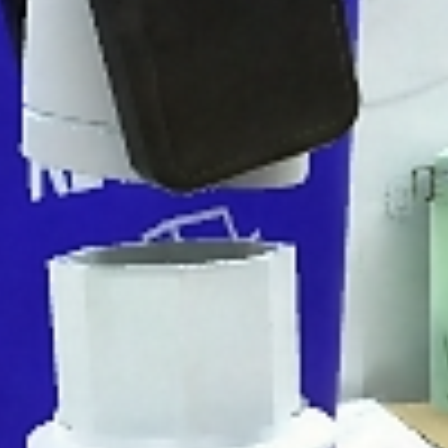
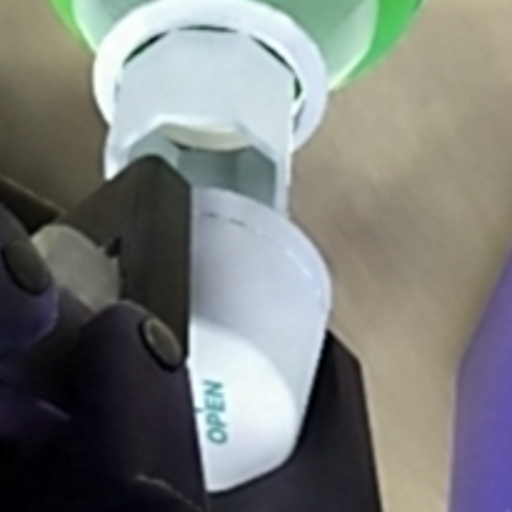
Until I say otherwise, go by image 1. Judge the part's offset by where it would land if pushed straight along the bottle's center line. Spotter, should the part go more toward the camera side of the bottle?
Yes
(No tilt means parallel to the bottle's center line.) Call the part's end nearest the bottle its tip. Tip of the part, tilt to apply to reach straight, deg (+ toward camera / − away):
5°
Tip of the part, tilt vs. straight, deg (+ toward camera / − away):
-5°
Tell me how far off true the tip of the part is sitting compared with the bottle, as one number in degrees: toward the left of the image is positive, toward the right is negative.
8°
